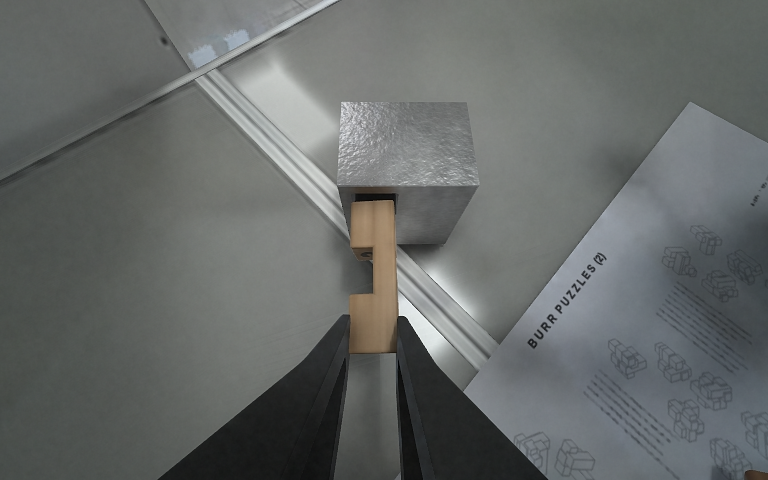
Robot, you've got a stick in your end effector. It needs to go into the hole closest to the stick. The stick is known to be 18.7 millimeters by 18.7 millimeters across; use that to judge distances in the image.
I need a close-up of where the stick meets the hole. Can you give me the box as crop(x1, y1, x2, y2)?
crop(280, 140, 480, 340)
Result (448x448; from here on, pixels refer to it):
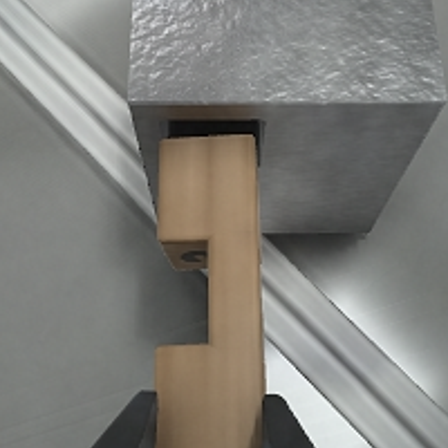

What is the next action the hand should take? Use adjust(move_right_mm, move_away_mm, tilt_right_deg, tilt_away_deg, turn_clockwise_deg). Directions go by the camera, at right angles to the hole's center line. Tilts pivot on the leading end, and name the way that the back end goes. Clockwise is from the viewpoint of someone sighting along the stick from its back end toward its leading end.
adjust(0.3, -0.4, 0, -1, 5)

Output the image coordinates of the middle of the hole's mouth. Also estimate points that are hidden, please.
[213, 145]

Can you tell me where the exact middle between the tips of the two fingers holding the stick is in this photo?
[209, 420]

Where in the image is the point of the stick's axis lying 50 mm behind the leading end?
[213, 406]

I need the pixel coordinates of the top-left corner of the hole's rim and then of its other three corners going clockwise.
[158, 119], [266, 119], [260, 168], [166, 168]

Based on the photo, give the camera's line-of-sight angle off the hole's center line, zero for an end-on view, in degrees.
61°

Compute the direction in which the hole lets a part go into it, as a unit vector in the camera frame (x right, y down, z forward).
[-0.01, -0.93, 0.37]

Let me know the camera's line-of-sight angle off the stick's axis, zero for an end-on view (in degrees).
63°

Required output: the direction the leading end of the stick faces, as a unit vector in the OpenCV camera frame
[-0.02, -0.93, 0.36]

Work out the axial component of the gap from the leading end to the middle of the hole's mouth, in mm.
2.2 mm

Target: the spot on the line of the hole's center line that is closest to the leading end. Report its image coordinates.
[213, 155]

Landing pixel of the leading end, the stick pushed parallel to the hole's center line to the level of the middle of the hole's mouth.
[211, 146]

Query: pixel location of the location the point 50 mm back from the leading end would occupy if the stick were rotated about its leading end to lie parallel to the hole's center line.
[211, 406]
